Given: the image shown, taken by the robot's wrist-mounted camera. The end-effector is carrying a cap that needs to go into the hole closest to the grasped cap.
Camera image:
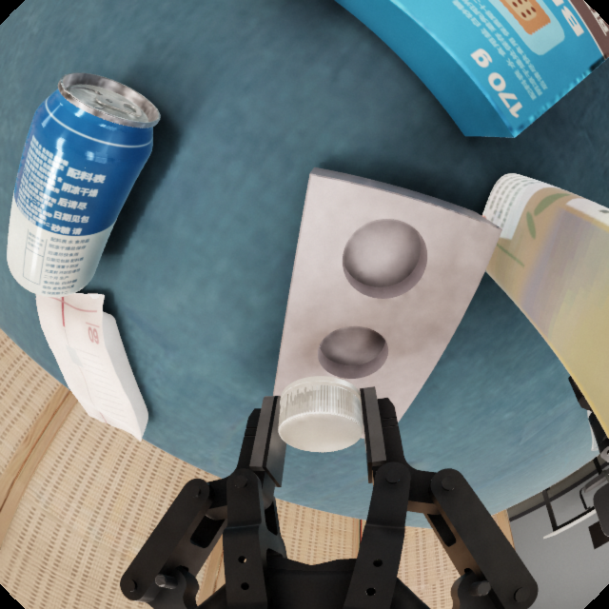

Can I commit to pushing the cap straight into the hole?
No. Swing the cap's back end 3.0° to the near side, pivoting on its leading end. Shift the cap 15.6 mm right and 1.0 mm to the near side. Then slide it straight in.
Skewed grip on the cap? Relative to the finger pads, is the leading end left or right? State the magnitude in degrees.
0.4° right
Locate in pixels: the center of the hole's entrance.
(353, 354)
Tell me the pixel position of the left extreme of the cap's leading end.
(280, 401)
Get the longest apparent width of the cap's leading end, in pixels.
81
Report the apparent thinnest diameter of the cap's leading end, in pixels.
46
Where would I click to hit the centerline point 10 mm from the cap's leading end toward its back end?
(320, 420)
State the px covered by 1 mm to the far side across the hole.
1.4
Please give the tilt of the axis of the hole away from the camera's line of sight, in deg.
42.6
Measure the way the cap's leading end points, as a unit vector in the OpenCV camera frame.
[0.06, -0.58, 0.81]
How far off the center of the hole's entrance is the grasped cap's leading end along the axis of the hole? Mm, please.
30.4 mm
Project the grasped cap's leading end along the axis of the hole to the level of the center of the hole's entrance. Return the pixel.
(323, 356)
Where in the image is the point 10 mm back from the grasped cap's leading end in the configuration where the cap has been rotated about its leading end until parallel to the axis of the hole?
(320, 419)
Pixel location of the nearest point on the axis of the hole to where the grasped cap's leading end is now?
(355, 400)
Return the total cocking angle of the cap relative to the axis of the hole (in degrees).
3.4
